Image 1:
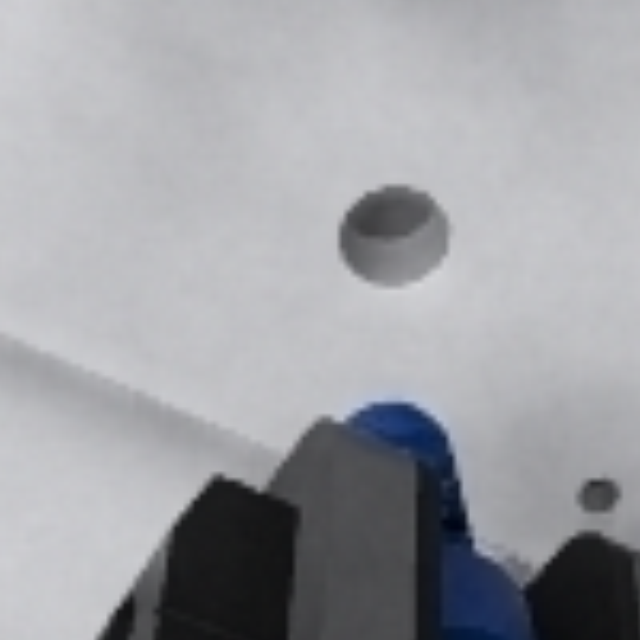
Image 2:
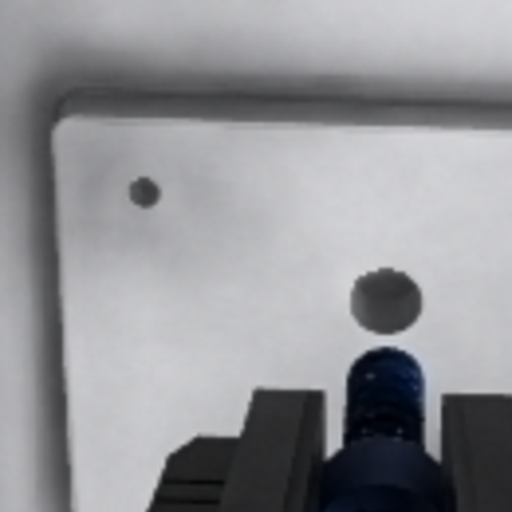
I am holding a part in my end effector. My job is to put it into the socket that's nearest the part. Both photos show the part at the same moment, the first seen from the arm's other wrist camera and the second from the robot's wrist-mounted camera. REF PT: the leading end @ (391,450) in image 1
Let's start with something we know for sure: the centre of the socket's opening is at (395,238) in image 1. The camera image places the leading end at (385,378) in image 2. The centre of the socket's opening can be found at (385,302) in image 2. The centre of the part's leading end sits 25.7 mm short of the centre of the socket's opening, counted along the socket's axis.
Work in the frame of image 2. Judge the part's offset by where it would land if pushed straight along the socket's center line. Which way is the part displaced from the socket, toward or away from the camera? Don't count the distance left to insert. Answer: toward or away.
toward
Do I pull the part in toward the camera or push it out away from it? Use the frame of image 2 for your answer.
Push it out away from the camera, 4.4 mm.
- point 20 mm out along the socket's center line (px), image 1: (417,360)
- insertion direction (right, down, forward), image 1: [-0.10, -0.60, 0.79]
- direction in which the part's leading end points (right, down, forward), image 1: [-0.12, -0.59, 0.80]
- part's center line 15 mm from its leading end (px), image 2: (383,459)
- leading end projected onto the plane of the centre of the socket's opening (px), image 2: (387,270)
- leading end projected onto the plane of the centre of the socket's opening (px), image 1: (366,281)
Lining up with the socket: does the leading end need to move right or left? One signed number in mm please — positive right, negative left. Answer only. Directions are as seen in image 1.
2.8
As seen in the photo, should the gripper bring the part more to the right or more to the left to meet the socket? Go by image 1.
It should bring it more to the right.
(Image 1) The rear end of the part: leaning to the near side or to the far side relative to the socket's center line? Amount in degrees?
Can't tell exactly from this view: somewhere between 11° to the near side and 19° to the far side. I'd look again from closer, or from another side.
